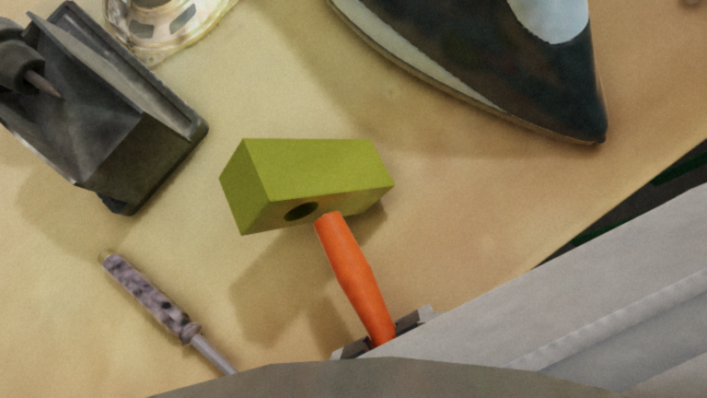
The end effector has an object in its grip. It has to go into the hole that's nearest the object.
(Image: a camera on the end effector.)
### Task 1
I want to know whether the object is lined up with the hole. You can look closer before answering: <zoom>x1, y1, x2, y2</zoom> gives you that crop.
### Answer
<zoom>200, 190, 390, 380</zoom>
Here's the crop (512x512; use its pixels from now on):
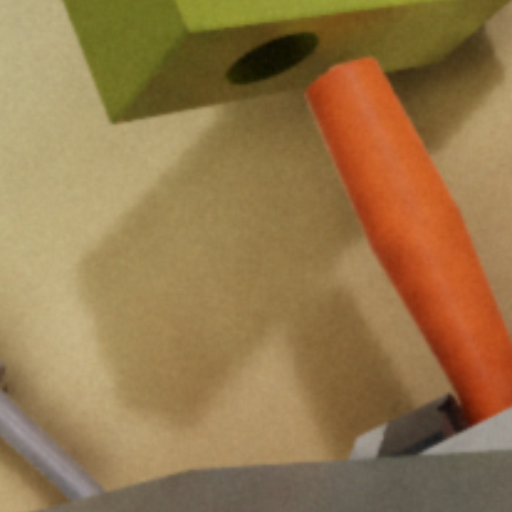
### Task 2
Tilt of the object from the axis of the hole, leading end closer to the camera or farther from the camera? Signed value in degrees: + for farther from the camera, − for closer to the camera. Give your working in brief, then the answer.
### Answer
If it were straight, the object would be seen about 72° from end-on
It's seen about 76° from end-on
Its rear end leans 76 - 72 = 4° farther from the camera, so its leading end points closer to the camera
=> -4
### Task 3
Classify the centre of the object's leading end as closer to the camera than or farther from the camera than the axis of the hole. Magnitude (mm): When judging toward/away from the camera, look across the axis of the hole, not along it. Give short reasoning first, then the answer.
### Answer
Leading end at (334, 65), hole at (272, 59)
Gap along the axis ≈ 4.6 mm
Pushed straight in, it lands at (321, 39)
Its miss has a component of 2.8 px farther from the camera
Scale that way ≈ 2.21 px/mm
Offset = 2.8 / 2.21 = 1.3 mm
=> 1.3 mm farther
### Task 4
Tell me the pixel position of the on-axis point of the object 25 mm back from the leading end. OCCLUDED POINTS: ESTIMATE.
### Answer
(409, 216)
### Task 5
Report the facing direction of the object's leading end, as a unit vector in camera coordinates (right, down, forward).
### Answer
[-0.45, -0.86, 0.25]
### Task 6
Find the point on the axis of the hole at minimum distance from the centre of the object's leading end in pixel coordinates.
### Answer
(285, 85)
